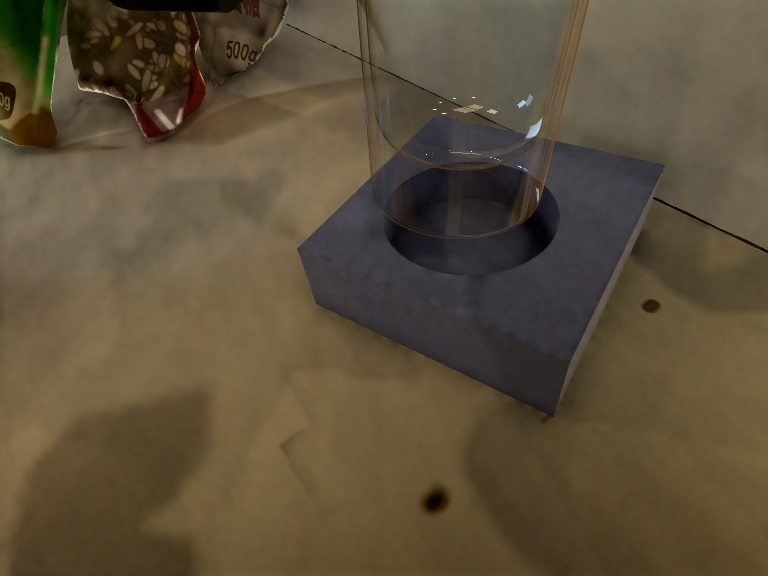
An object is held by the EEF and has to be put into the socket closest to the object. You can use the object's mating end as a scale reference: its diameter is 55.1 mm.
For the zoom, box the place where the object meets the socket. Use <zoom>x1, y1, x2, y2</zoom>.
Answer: <zoom>298, 0, 768, 470</zoom>
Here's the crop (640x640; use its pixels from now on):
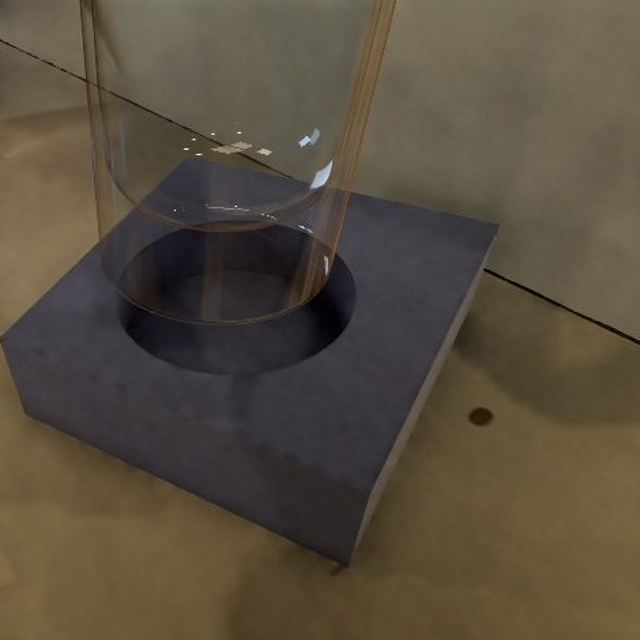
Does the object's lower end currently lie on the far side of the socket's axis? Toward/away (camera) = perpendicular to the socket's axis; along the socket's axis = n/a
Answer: yes
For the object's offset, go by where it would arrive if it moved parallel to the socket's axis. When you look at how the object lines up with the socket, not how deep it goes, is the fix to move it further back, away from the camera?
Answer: No
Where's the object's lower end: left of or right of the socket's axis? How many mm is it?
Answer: 4.5 mm left
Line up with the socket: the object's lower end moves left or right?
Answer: right
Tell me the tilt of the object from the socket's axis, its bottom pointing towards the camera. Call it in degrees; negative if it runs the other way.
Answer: 6
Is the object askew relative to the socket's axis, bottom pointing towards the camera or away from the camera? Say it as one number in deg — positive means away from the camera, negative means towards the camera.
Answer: -6
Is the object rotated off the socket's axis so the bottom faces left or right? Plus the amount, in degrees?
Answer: 4 degrees left
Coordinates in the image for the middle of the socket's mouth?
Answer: x=232, y=288
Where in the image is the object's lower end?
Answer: x=213, y=261
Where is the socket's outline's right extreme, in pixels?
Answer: x=355, y=285
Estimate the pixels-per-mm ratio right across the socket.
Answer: 4.2
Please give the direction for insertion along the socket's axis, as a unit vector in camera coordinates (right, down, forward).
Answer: [0.12, 0.66, 0.74]
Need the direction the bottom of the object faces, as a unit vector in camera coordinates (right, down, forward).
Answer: [0.03, 0.73, 0.68]
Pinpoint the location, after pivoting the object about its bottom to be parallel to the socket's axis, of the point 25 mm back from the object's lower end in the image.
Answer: x=212, y=166
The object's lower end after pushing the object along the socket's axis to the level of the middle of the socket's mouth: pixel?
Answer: x=213, y=278
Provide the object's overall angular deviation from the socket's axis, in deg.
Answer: 7
